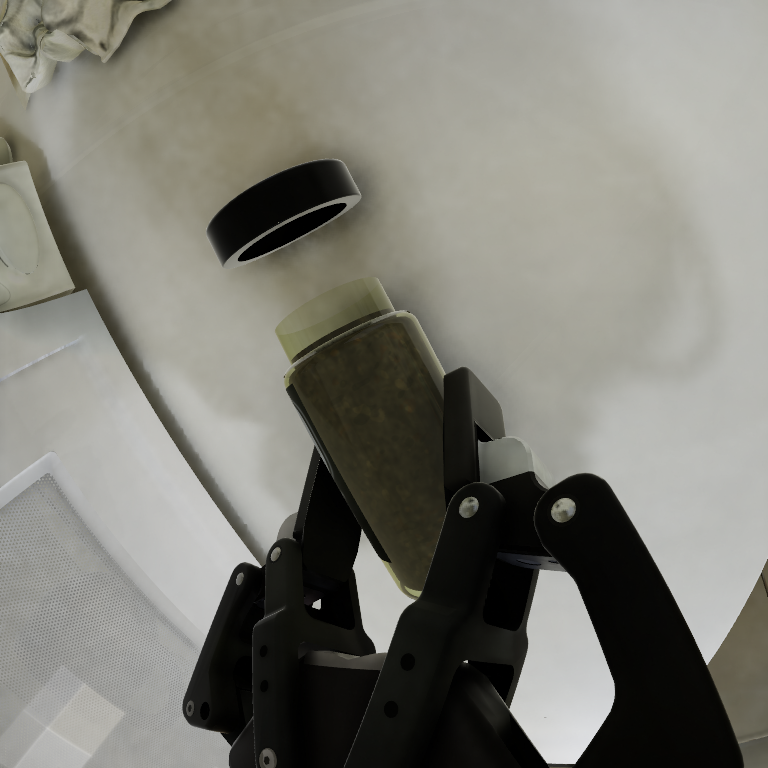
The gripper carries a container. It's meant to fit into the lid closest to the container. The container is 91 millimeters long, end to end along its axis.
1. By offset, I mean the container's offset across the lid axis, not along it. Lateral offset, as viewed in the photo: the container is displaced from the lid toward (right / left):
Left
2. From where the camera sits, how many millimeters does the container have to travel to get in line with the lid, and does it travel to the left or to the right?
1 mm, to the right
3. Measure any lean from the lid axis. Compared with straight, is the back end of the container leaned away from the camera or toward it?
Toward the camera
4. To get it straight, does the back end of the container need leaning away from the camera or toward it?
Away from the camera
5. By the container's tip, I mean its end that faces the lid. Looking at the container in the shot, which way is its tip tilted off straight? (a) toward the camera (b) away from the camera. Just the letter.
b
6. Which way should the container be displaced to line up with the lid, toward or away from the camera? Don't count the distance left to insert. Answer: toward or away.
toward
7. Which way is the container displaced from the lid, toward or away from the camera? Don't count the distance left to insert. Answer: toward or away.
away
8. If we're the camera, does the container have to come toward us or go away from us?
toward us
